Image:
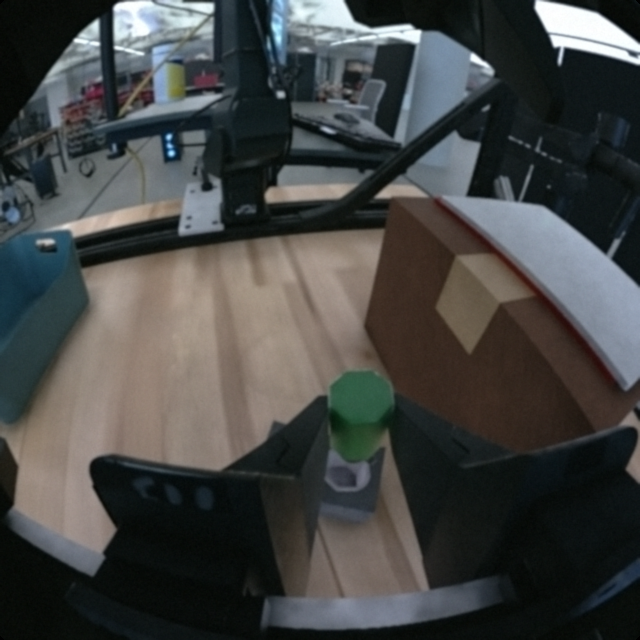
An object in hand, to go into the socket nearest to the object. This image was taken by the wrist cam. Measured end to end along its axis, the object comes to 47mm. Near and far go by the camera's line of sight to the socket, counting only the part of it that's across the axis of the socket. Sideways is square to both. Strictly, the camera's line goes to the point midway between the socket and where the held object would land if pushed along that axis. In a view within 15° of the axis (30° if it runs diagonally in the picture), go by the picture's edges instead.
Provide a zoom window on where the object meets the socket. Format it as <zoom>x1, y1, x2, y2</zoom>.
<zoom>290, 360, 430, 500</zoom>
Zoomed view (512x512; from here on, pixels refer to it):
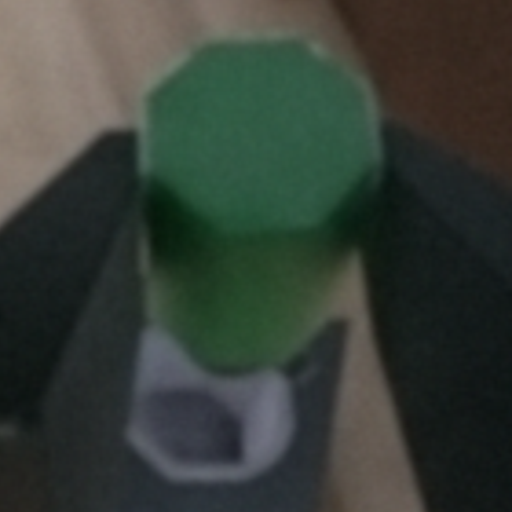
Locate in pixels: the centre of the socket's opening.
[205, 397]
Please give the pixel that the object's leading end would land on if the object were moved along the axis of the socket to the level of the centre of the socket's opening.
[198, 406]
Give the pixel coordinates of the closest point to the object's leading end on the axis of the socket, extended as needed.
[241, 318]
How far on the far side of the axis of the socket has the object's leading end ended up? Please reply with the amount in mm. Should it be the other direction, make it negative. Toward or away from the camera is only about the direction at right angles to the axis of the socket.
-1.7
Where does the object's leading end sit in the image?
[233, 329]
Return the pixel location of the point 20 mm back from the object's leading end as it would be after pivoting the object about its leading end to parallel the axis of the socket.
[264, 260]
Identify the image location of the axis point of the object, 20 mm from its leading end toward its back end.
[243, 260]
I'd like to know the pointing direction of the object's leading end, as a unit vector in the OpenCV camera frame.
[0.04, 0.71, 0.70]
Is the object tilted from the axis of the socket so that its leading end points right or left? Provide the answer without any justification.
Right
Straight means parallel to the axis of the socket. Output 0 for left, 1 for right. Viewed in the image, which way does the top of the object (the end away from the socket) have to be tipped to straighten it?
1
